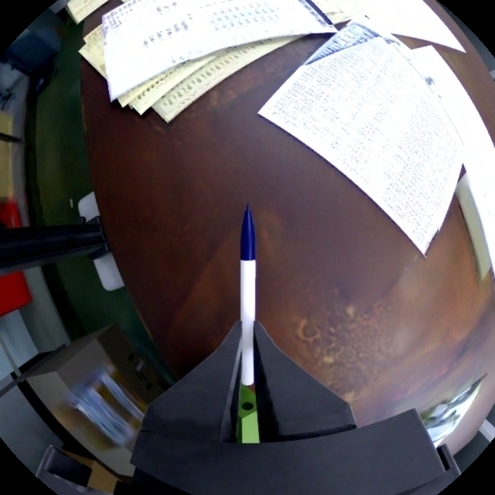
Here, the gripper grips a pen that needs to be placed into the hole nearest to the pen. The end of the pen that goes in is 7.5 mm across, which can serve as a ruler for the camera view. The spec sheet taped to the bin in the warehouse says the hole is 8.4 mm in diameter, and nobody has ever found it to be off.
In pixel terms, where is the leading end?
(247, 381)
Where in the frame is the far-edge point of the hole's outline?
(247, 402)
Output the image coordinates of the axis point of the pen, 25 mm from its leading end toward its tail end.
(247, 350)
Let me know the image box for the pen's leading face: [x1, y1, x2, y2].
[241, 377, 253, 385]
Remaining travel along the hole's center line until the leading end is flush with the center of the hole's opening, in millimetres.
27 mm
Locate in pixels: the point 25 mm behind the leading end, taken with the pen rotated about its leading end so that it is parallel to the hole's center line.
(247, 350)
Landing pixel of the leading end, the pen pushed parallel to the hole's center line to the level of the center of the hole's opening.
(247, 407)
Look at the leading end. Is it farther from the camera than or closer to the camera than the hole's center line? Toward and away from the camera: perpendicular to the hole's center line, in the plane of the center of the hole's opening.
closer
